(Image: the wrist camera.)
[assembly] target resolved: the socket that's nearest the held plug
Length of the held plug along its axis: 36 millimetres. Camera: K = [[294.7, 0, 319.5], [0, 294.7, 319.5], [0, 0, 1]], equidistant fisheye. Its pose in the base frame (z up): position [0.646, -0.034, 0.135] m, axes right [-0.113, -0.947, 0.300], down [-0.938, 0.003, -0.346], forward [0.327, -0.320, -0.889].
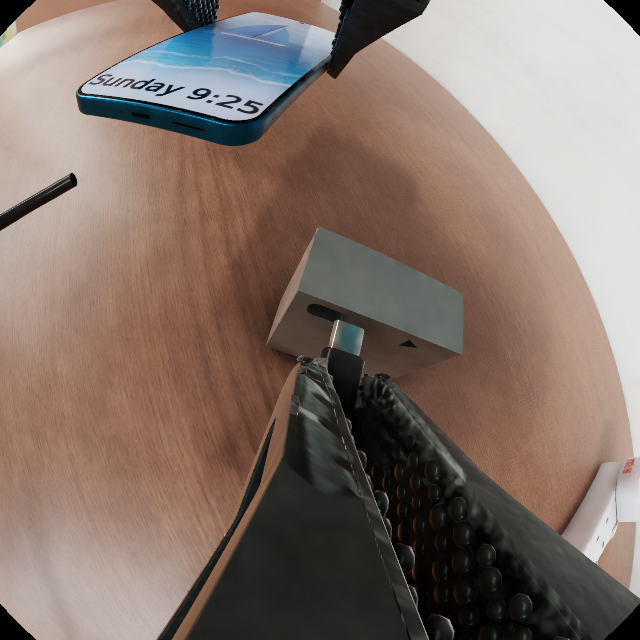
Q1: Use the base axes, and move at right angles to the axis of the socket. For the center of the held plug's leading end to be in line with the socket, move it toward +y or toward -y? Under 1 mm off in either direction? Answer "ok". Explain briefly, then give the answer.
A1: Move to the right ≈ -6.3 mm, along [-0.34, -0.90, 0.27]
Move further from the camera ≈ 3.4 mm, along [-0.09, -0.25, -0.96]
y: -6.3 × -0.9 + 3.4 × -0.25 = 4.8 mm
Final answer: +y
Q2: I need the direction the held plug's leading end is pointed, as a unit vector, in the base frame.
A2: [0.94, -0.35, 0.04]
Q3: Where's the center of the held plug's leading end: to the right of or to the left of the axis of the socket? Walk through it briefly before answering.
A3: Leading end at (349, 325), socket at (327, 314)
Gap along the axis ≈ 3.4 mm
Pushed straight in, it lands at (352, 313)
Its miss has a component of 23.7 px to the right
Scale that way ≈ 3.76 px/mm
Offset = 23.7 / 3.76 = 6.3 mm
Final answer: right
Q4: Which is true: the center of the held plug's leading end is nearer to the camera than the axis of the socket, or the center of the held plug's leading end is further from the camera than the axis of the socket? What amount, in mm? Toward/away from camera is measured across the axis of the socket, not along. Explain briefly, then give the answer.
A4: Leading end at (349, 325), socket at (327, 314)
Gap along the axis ≈ 3.4 mm
Pushed straight in, it lands at (352, 313)
Its miss has a component of 5.7 px nearer to the camera
Scale that way ≈ 1.7 px/mm
Offset = 5.7 / 1.7 = 3.4 mm
Final answer: nearer, 3.4 mm
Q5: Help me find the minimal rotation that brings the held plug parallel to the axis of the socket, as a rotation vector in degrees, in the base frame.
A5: [1, 2, 0]
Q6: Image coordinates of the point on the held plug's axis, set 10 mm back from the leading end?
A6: (341, 362)
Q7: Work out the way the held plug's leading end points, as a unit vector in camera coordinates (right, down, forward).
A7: [0.24, -0.89, 0.38]
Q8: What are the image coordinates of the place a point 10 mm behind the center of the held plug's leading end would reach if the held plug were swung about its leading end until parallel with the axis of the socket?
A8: (341, 361)
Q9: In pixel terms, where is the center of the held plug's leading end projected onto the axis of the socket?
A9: (325, 325)
